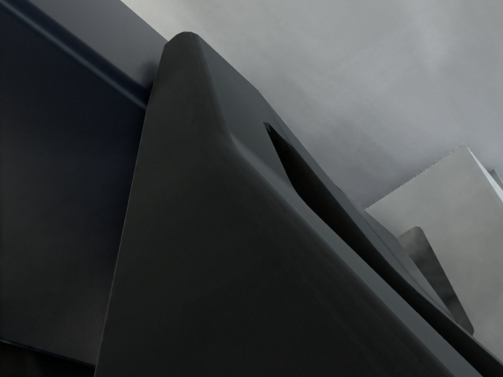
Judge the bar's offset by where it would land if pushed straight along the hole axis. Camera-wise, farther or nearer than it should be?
Nearer
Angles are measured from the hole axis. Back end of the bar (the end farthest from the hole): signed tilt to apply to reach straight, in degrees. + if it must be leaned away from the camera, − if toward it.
2°
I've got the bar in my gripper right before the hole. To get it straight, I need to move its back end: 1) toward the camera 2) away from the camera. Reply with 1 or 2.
2
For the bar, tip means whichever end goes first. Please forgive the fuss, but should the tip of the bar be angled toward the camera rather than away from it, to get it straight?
Yes
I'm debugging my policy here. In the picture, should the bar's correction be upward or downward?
Upward
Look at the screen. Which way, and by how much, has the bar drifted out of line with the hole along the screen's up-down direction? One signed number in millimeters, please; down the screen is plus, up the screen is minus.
+4.0 mm
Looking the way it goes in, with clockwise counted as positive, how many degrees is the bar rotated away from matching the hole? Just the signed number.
-9
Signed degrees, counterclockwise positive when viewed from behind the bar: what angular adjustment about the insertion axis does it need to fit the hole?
-9
